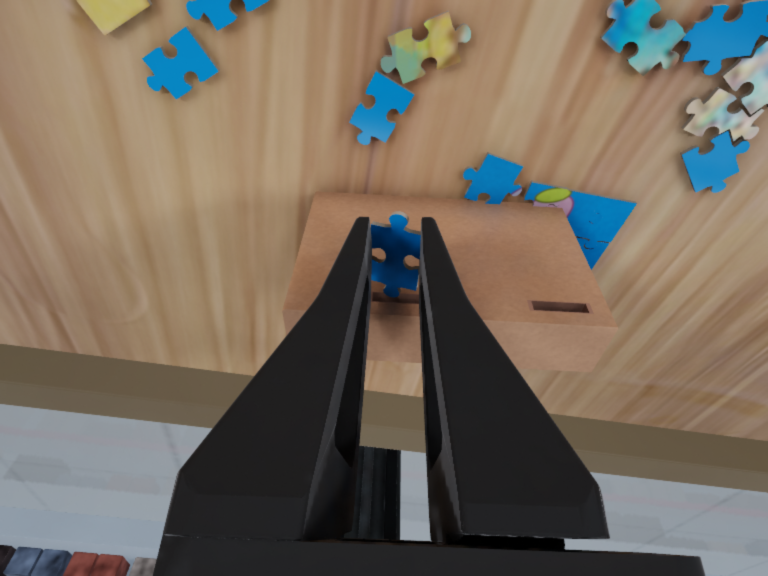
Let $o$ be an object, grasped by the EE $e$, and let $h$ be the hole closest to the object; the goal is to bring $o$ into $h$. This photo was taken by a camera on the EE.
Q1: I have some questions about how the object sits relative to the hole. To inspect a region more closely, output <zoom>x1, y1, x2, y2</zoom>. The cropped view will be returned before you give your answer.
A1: <zoom>310, 200, 440, 330</zoom>
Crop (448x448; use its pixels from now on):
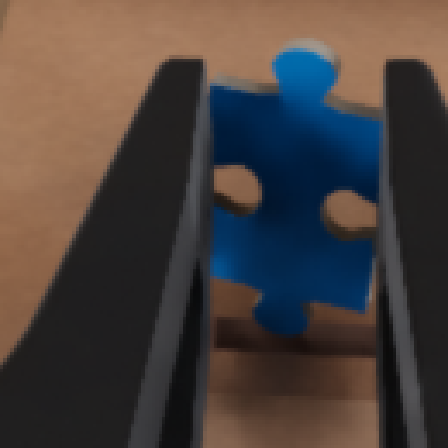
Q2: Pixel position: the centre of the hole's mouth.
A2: [309, 338]
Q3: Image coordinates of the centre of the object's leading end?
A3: [280, 328]
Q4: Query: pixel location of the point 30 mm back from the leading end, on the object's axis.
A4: [309, 44]
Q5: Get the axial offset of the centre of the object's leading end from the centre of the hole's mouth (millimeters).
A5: 1.1 mm
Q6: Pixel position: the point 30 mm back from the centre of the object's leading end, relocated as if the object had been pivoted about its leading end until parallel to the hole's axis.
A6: [302, 51]
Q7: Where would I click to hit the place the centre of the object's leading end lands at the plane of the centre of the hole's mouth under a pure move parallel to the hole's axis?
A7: [280, 336]
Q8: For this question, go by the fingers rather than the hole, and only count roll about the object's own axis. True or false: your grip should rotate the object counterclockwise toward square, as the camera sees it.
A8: True
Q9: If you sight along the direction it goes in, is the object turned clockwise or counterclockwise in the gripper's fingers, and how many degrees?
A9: Clockwise, 14 degrees
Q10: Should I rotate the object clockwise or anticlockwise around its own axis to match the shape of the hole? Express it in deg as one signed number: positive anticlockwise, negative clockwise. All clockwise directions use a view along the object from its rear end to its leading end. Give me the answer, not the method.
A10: +15
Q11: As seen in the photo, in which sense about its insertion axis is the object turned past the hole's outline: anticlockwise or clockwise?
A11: clockwise
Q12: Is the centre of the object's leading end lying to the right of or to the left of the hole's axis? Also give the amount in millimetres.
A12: Left, 2.7 mm
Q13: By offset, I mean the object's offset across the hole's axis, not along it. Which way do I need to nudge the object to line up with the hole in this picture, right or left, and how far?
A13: Right, 2.7 mm
